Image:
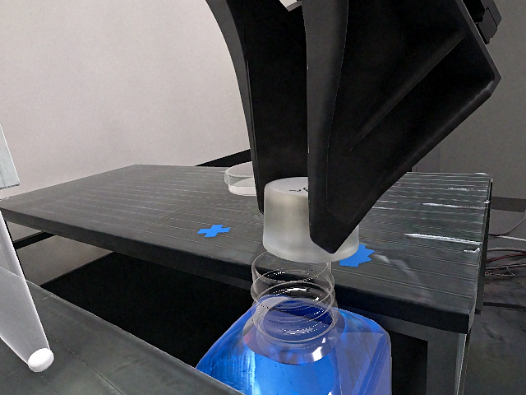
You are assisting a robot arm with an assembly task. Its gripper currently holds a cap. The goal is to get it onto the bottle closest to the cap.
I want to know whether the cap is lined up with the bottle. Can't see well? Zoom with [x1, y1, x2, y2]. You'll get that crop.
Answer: [180, 140, 390, 350]
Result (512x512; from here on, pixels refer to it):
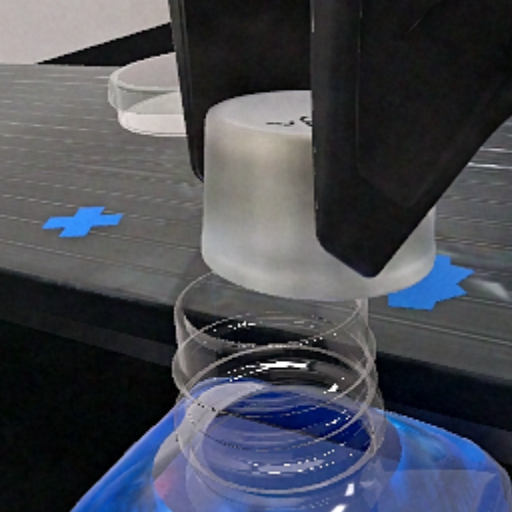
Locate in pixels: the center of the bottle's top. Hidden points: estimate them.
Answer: [269, 297]
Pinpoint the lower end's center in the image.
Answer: [315, 251]
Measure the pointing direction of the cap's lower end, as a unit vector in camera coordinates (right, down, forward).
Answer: [0.01, 0.97, 0.25]
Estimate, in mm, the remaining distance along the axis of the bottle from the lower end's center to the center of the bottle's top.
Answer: 6.0 mm
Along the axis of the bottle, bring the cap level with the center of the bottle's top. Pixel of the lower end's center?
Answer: [318, 282]
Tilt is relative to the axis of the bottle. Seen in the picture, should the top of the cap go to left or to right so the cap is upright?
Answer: left
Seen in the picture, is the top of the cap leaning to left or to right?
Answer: right
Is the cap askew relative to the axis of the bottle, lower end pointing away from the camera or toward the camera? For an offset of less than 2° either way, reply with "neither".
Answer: toward
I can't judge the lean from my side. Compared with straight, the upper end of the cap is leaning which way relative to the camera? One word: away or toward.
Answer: away
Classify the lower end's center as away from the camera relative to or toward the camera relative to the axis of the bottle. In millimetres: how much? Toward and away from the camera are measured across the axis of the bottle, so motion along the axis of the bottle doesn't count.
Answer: 4.5 mm away
